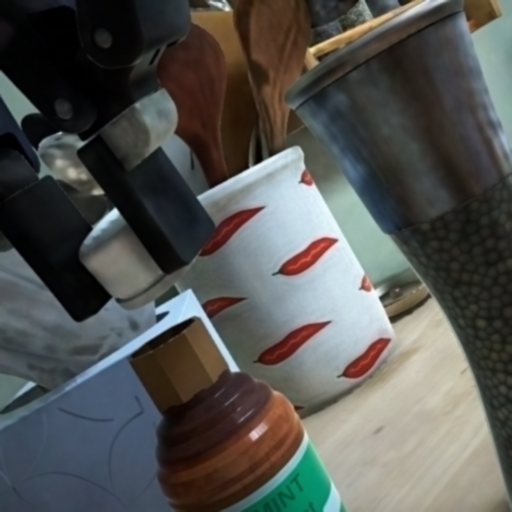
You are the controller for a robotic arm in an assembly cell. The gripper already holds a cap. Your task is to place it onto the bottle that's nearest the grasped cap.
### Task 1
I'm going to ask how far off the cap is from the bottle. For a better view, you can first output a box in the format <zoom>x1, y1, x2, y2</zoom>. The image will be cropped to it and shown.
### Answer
<zoom>120, 180, 340, 400</zoom>
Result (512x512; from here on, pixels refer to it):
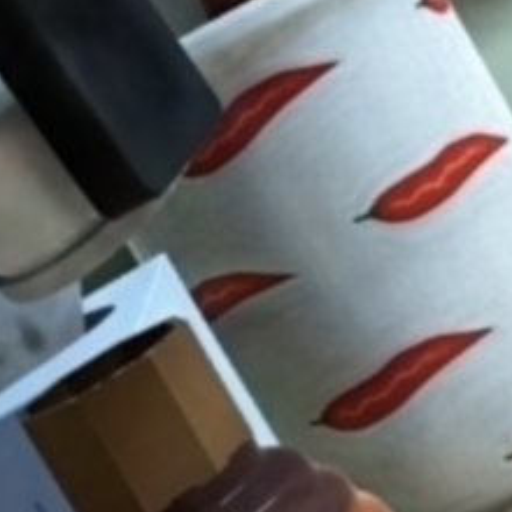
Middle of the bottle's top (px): [99, 367]
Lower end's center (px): [100, 210]
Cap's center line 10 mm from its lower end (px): [43, 151]
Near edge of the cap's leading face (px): [131, 239]
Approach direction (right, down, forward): [0.49, 0.86, 0.11]
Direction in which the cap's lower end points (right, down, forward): [0.61, 0.70, 0.39]
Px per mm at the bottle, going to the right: 8.3
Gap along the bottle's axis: 16.8 mm
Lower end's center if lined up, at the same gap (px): [29, 249]
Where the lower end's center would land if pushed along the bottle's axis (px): [172, 330]

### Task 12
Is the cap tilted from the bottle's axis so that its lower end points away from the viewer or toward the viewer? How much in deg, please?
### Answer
15° away

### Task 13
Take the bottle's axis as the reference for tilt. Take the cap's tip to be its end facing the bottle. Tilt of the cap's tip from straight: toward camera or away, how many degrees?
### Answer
Away, 15°

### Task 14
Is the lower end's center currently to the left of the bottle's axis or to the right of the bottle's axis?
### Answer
Right
